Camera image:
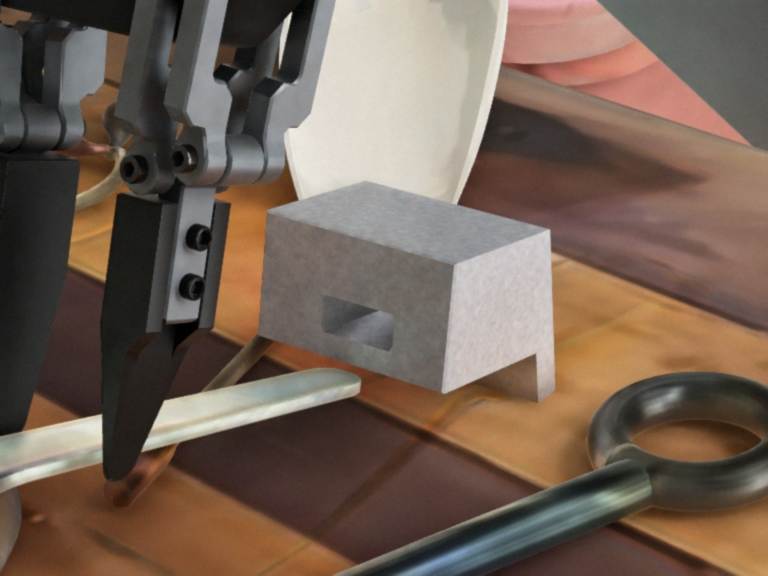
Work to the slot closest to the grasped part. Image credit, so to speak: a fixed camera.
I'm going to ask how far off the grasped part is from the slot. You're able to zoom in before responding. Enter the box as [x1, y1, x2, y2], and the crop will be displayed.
[160, 270, 410, 520]
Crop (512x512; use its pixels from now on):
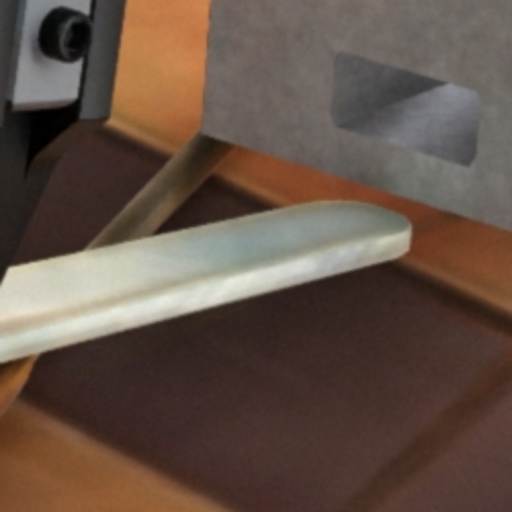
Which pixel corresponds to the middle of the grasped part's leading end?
(388, 221)
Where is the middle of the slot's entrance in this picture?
(404, 108)
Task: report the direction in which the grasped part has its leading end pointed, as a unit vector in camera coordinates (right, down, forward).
[0.62, -0.13, 0.77]
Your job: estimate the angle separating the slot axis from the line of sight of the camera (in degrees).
37.7 deg
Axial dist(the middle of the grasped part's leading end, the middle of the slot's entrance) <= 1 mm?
Yes
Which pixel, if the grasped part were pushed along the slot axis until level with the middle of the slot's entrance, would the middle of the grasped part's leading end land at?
(391, 220)
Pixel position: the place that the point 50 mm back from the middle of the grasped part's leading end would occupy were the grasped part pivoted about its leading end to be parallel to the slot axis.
(121, 331)
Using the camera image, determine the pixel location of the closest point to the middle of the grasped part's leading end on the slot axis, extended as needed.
(401, 110)
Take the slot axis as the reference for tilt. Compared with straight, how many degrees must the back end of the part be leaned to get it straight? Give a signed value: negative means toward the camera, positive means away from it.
-2.2°
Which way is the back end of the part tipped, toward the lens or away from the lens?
Away from the lens
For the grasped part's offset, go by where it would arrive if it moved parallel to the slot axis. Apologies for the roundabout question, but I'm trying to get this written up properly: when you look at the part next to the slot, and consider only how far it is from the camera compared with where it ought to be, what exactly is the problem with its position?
It's too far from the camera
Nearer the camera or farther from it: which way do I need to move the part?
Nearer the camera.
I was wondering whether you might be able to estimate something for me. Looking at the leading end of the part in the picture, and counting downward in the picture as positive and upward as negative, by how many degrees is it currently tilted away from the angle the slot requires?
+5.6°
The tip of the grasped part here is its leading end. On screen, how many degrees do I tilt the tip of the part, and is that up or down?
5.6°, up
